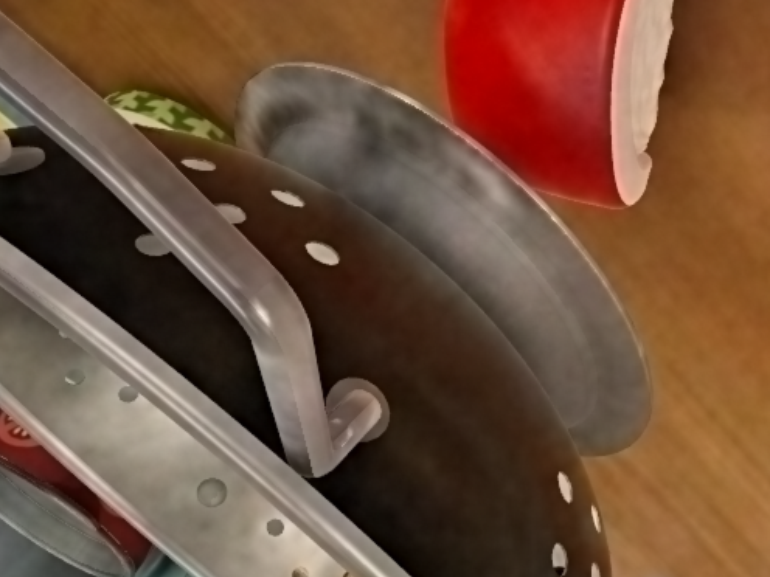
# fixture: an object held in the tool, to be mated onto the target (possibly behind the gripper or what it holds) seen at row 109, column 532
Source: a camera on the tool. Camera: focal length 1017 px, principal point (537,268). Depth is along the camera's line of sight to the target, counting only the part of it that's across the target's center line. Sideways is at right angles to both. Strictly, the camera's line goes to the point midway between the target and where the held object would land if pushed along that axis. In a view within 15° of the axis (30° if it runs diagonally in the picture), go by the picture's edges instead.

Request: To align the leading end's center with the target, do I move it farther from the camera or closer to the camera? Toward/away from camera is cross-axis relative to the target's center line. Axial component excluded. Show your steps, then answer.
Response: Leading end at (434,275), target at (532,109)
Gap along the axis ≈ 34.1 mm
Pushed straight on, it lands at (554,106)
Its miss has a component of 15.4 px closer to the camera
Scale that way ≈ 5.09 px/mm
Offset = 15.4 / 5.09 = 3.0 mm
So: farther
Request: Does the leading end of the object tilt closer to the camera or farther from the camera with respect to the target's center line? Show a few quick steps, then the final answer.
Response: If it were straight, the object would be seen about 57° from end-on
It's seen about 66° from end-on
Its tail end leans 66 - 57 = 9° farther from the camera, so its leading end points closer to the camera
So: closer
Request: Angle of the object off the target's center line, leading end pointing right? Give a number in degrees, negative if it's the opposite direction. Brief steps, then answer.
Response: Leading end at (434,275)
30 mm back along its center line: (256,472)
If it were straight, that would be at (289,481)
The difference has a component of 31.8 px left
At about 9.87 px/mm, that's 31.8 / 9.87 = 3.2 mm
Its tail end leans asin(3.2 / 30) = 6° that way, so its leading end points right
So: 6
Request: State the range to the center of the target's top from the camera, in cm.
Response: 14.4 cm
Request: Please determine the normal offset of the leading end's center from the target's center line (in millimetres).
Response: 3.8 mm
